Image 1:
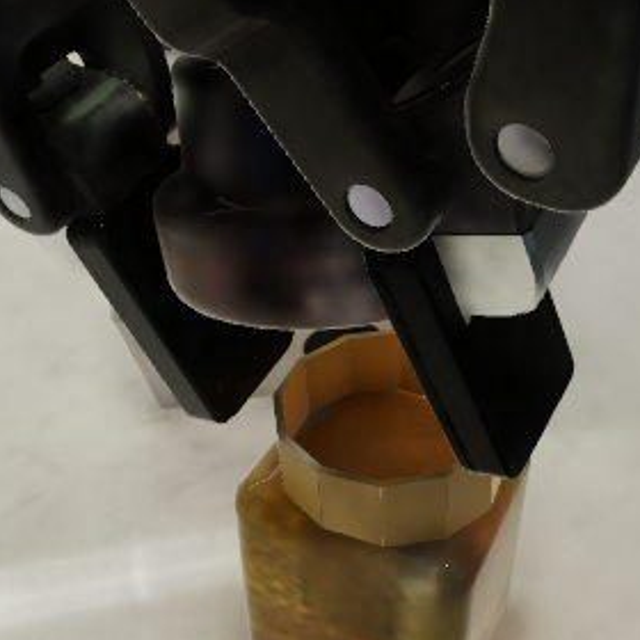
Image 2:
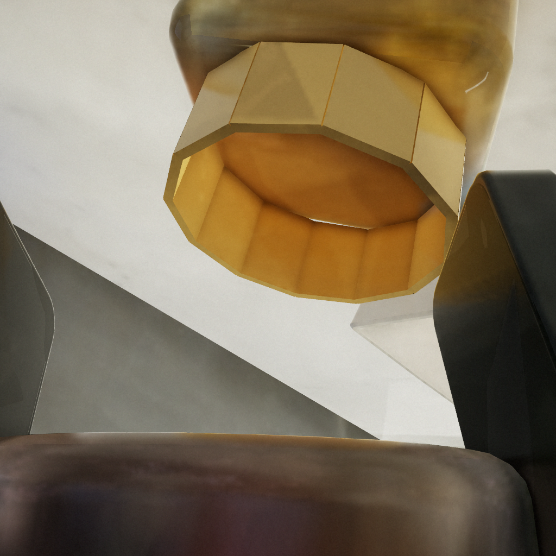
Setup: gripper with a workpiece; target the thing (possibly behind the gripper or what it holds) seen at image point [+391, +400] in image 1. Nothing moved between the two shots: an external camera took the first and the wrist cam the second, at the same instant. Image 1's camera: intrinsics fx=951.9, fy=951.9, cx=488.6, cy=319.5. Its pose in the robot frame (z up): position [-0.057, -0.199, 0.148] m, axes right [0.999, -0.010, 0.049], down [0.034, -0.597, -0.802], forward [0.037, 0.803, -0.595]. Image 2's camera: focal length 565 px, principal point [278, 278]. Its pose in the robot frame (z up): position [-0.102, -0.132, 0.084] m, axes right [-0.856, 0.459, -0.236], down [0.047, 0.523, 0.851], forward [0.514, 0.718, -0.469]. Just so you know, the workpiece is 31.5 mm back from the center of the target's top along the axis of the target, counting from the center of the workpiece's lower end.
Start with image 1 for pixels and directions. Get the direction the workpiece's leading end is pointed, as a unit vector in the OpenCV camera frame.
[0.08, 0.91, 0.40]
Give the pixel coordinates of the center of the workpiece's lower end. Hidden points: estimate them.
[343, 271]
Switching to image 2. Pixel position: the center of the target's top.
[305, 230]
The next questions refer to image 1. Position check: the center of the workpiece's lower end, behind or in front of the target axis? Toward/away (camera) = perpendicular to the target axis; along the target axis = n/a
in front
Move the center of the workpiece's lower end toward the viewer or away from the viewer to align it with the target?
away
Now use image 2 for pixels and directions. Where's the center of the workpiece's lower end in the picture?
[240, 452]
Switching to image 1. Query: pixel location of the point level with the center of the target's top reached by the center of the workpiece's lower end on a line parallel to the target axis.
[351, 438]
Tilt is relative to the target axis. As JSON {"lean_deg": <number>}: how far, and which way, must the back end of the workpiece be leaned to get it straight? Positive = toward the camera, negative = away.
{"lean_deg": 14}
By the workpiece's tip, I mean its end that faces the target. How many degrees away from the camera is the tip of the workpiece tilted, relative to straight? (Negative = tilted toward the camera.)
-14°
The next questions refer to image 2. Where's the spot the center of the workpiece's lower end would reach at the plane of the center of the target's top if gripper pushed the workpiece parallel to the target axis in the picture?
[313, 179]
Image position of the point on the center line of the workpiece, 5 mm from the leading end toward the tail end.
[238, 514]
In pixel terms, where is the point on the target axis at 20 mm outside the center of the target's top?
[268, 372]
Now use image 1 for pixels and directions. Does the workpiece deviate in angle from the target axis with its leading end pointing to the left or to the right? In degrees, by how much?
right, 5°
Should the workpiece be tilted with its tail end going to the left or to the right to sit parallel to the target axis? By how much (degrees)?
right, 5°
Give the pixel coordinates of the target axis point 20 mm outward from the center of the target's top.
[389, 301]
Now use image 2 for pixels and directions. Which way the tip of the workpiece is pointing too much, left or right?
It points too much to the left.
